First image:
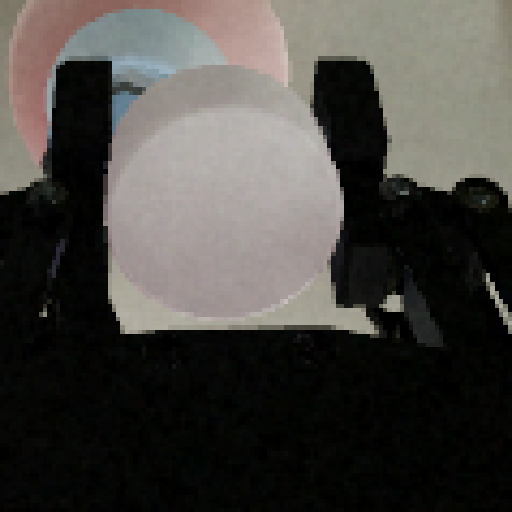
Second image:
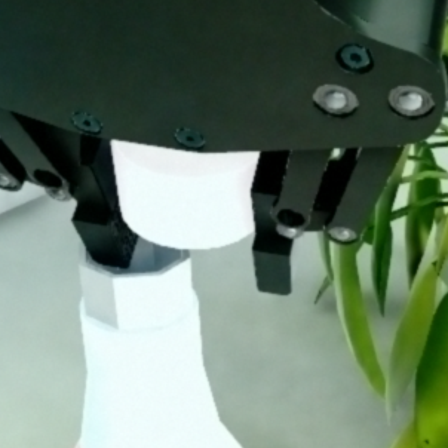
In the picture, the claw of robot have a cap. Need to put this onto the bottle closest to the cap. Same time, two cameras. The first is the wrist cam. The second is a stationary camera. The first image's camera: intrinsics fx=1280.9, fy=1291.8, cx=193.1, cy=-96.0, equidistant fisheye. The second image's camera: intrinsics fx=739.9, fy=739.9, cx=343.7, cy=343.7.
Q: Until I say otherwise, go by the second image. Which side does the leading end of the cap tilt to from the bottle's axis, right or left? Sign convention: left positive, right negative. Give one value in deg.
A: -1
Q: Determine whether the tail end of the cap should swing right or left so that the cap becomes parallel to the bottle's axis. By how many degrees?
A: right, 1 degree
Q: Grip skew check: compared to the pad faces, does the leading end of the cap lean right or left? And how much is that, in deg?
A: 0 degrees
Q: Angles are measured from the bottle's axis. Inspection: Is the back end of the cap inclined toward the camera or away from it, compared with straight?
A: The back end is inclined 11° toward the camera.
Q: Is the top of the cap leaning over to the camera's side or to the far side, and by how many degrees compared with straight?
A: To the camera's side, 11 degrees.
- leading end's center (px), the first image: (217, 169)
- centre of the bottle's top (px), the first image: (124, 166)
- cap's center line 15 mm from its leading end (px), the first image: (224, 215)
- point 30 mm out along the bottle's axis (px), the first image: (112, 216)
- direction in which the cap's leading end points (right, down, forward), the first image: [-0.04, -0.18, 0.98]
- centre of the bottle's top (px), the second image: (134, 250)
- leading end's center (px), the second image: (194, 204)
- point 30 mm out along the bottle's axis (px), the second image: (121, 112)
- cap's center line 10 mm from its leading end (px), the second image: (192, 162)
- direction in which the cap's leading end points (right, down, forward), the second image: [-0.10, 0.69, 0.72]
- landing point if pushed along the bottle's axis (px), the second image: (196, 253)
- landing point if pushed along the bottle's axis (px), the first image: (216, 152)
